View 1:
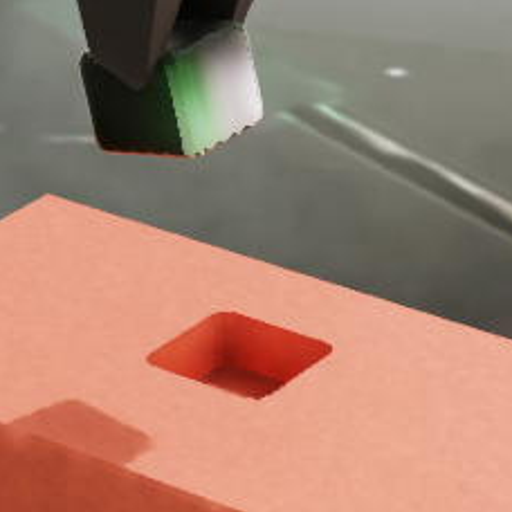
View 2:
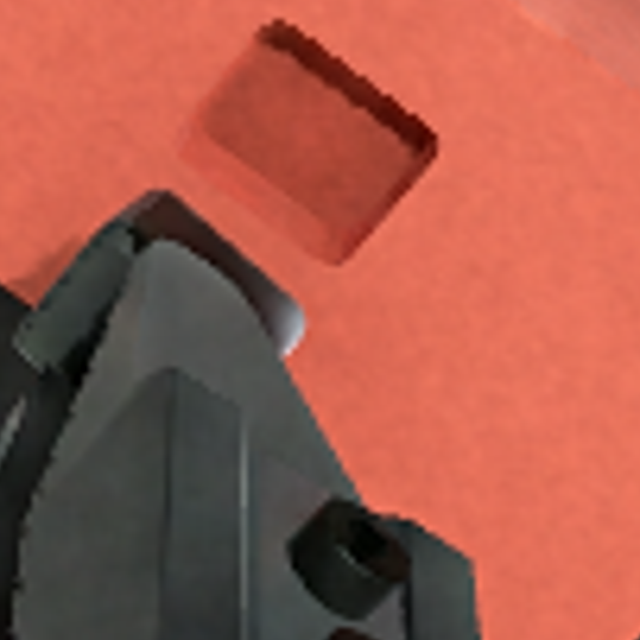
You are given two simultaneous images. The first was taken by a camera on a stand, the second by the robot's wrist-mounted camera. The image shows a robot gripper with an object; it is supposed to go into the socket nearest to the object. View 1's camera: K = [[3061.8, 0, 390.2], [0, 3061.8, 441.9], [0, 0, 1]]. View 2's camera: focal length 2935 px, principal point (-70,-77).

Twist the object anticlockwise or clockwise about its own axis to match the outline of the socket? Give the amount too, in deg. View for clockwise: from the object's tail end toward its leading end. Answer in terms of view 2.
0°

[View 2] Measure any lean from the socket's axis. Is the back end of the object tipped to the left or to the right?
left

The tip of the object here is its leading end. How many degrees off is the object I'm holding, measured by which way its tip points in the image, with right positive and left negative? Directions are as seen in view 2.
11°

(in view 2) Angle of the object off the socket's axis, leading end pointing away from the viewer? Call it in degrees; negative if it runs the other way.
4

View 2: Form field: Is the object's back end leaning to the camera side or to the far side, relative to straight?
The back end leans 4° to the camera side.

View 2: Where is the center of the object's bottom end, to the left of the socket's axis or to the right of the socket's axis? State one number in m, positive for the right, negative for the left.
-0.0036

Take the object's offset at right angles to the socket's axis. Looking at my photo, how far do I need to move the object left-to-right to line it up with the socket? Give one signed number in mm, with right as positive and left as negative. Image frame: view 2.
+3.6 mm

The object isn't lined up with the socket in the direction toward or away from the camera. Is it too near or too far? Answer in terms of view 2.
Too far

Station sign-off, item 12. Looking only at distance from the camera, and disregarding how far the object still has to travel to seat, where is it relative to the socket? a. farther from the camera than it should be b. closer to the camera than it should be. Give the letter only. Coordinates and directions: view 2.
a
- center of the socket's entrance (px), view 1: (239,353)
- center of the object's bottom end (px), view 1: (182,139)
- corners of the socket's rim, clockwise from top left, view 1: (137,360), (221,307), (340,346), (258,402)
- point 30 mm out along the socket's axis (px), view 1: (223,91)
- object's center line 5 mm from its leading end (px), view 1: (172,92)
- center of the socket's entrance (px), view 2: (305,144)
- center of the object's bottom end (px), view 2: (189,305)
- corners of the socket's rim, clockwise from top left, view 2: (274,10), (450,142), (335,275), (164,147)
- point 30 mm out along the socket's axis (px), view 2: (243,317)
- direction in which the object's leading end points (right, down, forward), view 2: [0.40, -0.17, 0.90]
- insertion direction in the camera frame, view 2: [0.25, -0.30, 0.92]
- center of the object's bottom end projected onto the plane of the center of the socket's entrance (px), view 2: (247,160)
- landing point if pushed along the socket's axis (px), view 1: (197,362)

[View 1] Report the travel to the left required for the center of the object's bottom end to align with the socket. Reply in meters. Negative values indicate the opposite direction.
-0.0044

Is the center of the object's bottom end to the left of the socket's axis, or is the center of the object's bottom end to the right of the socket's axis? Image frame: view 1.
left
